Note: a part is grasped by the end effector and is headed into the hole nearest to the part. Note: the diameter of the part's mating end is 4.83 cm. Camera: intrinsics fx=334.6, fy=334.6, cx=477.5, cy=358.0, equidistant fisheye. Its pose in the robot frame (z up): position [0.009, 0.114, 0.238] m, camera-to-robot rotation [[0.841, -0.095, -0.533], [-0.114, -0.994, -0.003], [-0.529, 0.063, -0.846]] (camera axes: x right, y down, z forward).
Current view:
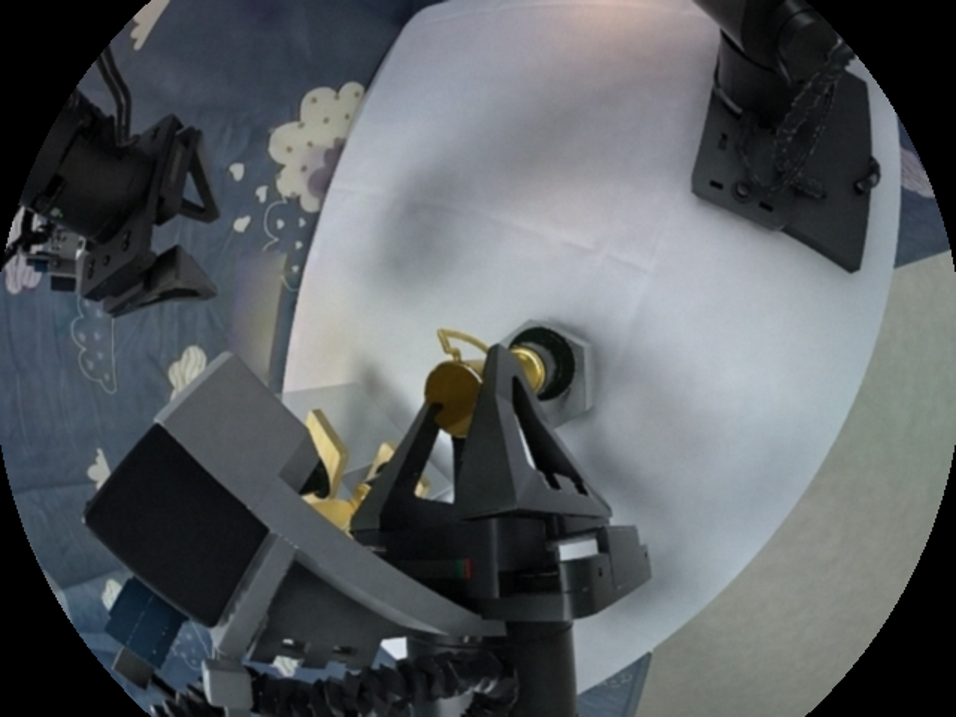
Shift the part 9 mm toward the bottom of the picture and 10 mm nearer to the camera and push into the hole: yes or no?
No. That move goes the wrong way. Tilt the part's back end 4° toward the top of the picture, pivoting on its leading end. Shift the part 9 mm toward the bottom of the picture and 10 mm further from the camera. Then guide it straight in.
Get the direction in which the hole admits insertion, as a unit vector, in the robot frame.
[0.00, 0.00, -1.00]
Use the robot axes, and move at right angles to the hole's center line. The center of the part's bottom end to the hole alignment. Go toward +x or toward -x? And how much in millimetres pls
-x, 9 mm
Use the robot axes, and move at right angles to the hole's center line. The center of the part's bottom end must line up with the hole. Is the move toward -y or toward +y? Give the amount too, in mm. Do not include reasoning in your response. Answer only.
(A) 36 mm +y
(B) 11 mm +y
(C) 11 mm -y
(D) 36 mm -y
C
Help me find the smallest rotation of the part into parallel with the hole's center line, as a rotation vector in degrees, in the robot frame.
[-4, -1, 0]
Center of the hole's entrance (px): (533, 380)
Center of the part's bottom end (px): (539, 364)
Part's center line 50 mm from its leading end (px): (505, 379)
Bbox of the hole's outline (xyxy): [498, 341, 570, 418]
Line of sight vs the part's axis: 22°
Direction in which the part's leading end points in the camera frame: [0.51, -0.13, 0.85]
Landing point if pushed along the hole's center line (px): (543, 363)
